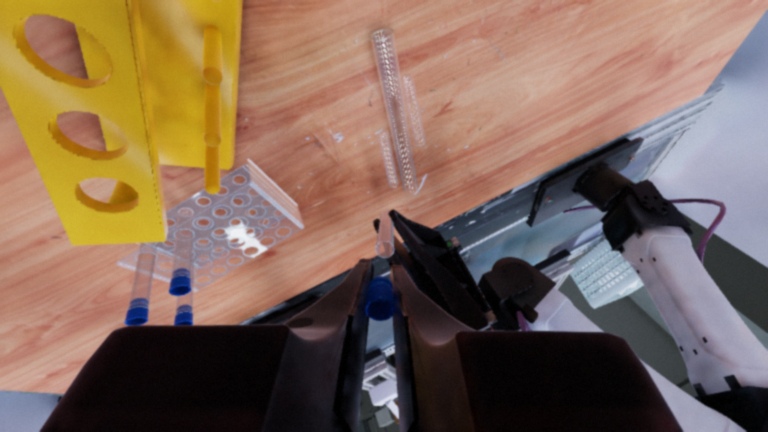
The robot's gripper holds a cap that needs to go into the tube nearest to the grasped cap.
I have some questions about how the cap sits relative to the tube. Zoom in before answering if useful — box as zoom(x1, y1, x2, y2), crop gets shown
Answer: zoom(280, 200, 420, 340)
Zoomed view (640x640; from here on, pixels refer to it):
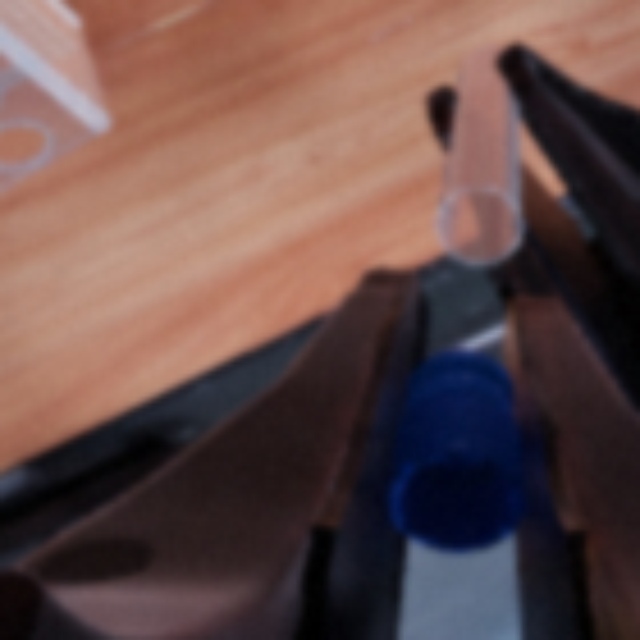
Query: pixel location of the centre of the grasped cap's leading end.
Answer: [461, 382]
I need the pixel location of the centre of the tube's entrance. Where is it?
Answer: [479, 225]
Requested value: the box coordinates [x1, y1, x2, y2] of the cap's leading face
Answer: [408, 340, 513, 421]
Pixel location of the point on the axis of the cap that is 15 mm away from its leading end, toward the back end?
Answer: [456, 490]
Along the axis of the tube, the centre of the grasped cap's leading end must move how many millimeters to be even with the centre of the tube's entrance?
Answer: 47 mm
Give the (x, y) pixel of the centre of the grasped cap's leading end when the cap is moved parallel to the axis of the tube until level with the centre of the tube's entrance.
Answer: [474, 204]
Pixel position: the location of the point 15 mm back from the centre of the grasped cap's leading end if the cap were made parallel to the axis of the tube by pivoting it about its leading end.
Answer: [454, 467]
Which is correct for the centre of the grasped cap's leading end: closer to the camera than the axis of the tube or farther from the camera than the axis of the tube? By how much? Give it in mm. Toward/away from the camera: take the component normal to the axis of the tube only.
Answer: Closer, 3 mm
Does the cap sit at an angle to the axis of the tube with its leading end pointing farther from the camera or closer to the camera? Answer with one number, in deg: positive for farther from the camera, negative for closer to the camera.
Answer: -10
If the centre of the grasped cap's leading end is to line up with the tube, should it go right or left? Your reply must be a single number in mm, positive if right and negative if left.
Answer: 1
